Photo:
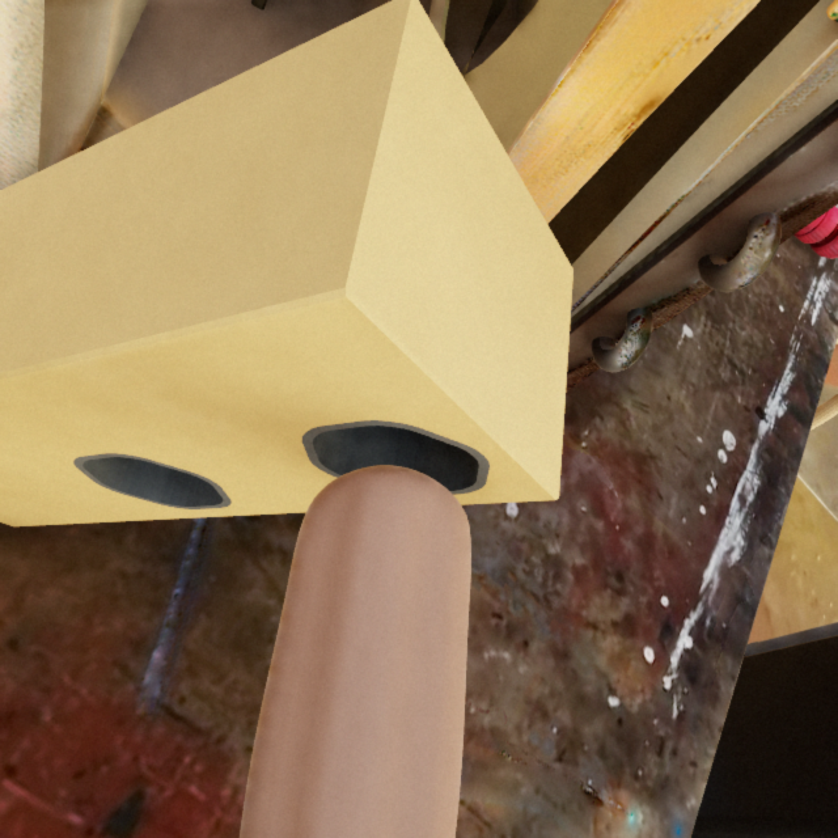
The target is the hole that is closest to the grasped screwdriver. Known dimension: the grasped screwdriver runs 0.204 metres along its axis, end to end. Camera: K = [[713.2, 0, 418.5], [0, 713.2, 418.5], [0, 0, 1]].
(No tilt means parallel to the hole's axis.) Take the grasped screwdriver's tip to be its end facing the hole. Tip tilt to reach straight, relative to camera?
10.8° toward the camera.
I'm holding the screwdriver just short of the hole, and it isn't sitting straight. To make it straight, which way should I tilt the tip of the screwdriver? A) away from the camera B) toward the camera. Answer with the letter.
B
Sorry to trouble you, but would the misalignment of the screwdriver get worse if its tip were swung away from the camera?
Yes
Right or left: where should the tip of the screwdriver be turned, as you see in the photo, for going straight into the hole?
right
